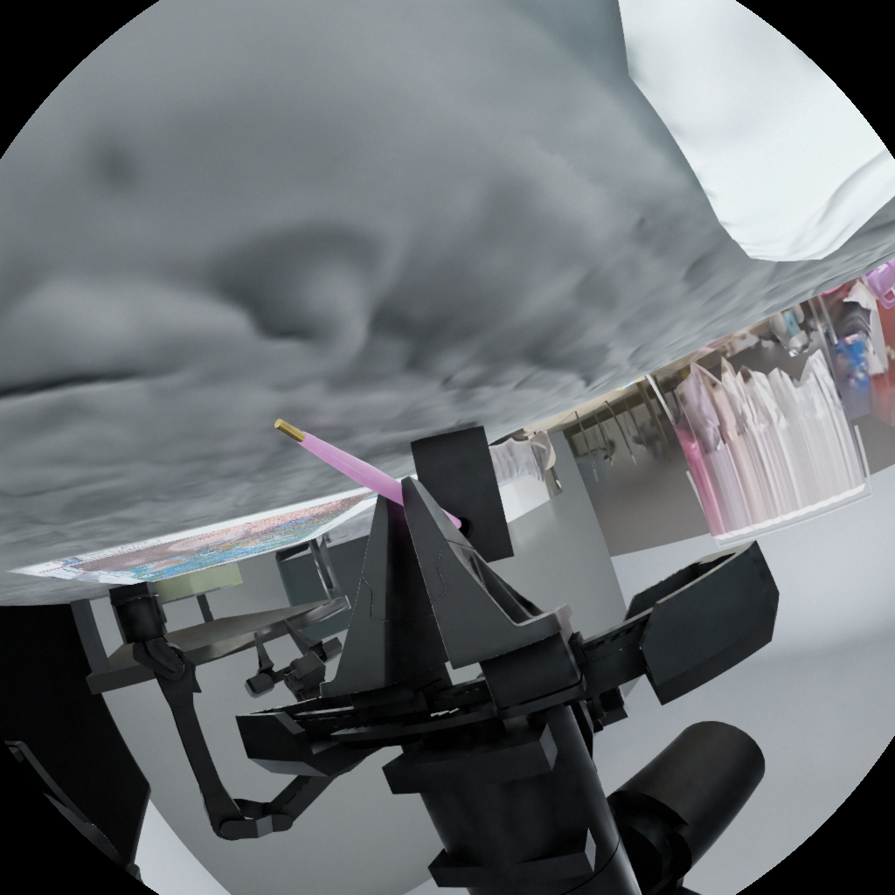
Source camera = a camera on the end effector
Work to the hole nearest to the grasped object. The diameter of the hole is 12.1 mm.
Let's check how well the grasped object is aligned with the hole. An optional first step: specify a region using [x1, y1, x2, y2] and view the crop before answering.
[420, 470, 520, 570]
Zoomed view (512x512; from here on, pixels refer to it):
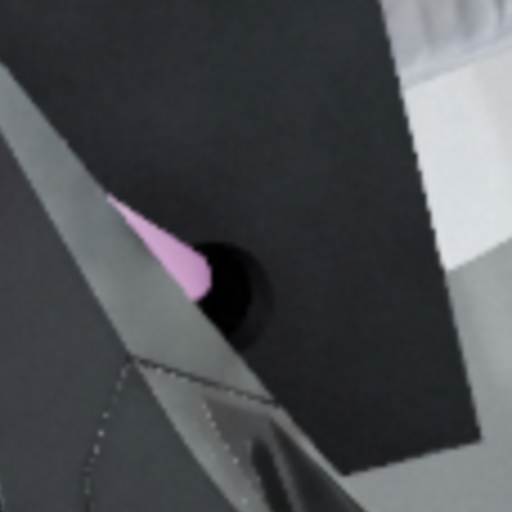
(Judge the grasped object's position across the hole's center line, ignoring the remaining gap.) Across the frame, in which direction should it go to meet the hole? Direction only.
right
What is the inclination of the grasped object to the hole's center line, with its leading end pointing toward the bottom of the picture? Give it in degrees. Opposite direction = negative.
+12
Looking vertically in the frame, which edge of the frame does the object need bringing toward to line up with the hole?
The bottom edge
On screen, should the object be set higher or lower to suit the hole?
lower
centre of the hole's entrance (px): (215, 300)
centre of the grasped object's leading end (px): (188, 278)
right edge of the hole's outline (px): (274, 300)
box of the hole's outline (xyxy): [156, 242, 273, 358]
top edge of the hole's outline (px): (215, 241)
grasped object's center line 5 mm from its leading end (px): (169, 268)
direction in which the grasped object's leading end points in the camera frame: [0.40, 0.38, 0.84]
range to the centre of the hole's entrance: 19.4 cm
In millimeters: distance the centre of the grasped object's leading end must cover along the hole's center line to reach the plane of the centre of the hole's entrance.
Can't tell exactly when looking along the axis: roughly 0 to 11 mm. A look from the side would help.
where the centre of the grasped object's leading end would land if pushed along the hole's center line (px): (187, 278)
